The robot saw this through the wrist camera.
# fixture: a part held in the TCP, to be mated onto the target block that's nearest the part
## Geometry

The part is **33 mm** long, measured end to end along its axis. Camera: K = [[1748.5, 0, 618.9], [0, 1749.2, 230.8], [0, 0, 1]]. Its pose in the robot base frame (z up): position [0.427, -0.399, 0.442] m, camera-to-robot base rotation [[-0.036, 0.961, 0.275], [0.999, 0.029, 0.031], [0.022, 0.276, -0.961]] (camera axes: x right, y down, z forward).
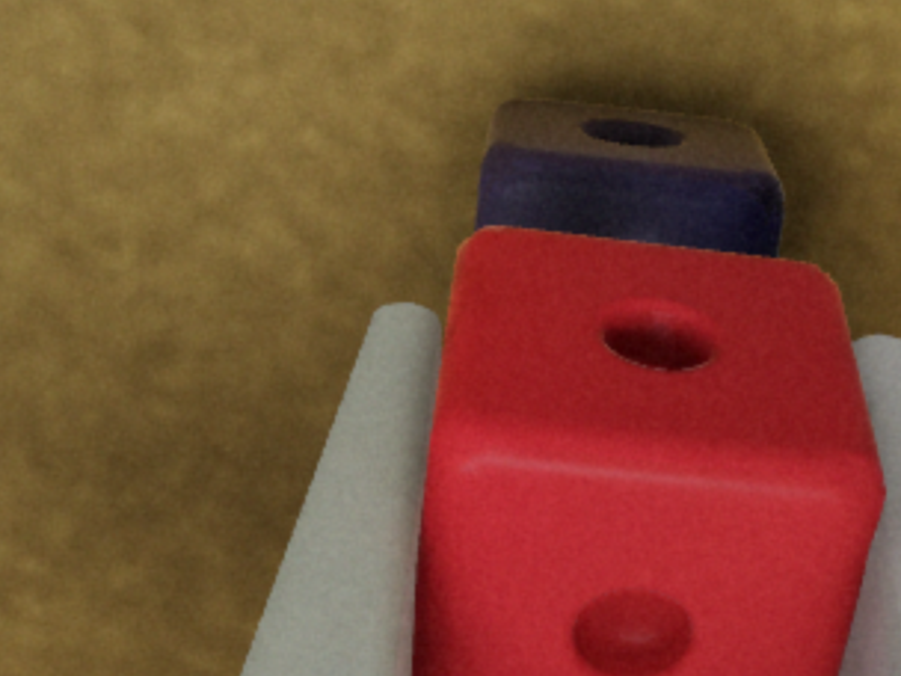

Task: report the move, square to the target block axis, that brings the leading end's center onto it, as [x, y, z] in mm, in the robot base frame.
[5.0, 0.3, 0.0]
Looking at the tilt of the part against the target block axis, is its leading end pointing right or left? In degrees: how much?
1 deg right
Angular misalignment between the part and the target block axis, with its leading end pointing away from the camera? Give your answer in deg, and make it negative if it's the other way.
-12
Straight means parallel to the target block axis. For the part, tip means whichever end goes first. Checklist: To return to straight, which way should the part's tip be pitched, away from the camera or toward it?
The tip should be pitched 12° away from the camera.
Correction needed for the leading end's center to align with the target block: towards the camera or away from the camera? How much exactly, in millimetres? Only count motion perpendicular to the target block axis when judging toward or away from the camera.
5.0 mm away
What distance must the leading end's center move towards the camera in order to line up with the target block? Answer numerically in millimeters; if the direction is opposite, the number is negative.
-5.0
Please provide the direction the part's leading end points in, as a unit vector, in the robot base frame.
[-0.22, 0.00, -0.98]
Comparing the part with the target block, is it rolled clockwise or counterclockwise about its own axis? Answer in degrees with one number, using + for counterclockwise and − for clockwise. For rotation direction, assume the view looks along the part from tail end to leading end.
-1
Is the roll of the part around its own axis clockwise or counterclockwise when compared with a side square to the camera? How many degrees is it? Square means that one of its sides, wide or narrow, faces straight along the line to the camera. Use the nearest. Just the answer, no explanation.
10 deg clockwise
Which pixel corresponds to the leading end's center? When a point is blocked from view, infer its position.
(625, 390)
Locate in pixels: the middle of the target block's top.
(618, 316)
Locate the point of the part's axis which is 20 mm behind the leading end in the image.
(629, 528)
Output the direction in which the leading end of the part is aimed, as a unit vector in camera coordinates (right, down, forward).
[-0.01, -0.48, 0.88]
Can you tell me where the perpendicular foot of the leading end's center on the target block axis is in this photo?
(627, 441)
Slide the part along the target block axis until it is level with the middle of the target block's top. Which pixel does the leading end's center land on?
(617, 273)
